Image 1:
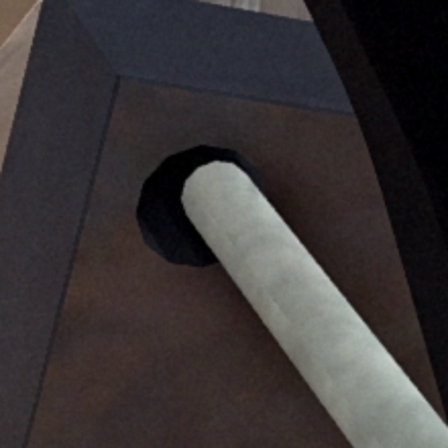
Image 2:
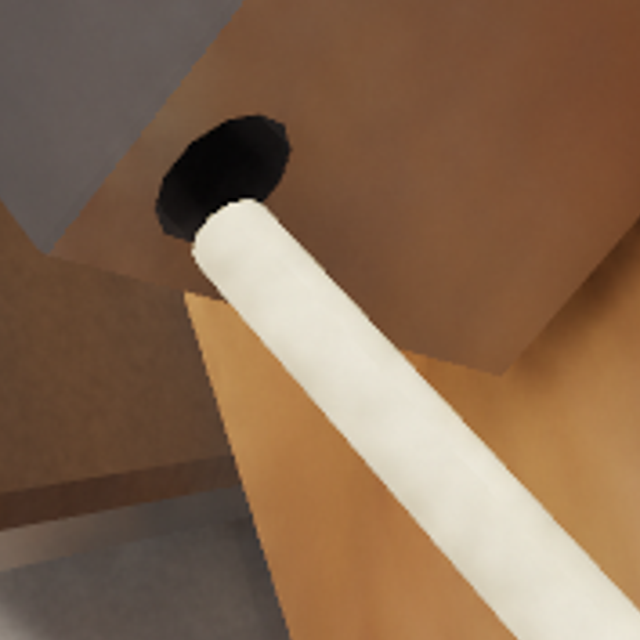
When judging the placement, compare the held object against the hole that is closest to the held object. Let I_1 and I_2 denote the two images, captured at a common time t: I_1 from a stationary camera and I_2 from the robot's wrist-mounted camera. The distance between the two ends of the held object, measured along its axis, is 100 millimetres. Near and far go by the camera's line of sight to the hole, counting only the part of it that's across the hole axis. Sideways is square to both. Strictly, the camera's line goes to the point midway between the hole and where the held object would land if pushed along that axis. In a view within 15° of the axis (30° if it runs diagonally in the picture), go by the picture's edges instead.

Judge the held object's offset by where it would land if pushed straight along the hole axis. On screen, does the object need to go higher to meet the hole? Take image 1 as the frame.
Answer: No

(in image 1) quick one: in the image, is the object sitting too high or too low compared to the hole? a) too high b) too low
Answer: a

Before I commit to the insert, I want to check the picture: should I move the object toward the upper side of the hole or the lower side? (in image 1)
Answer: Move it toward the lower side in the picture.
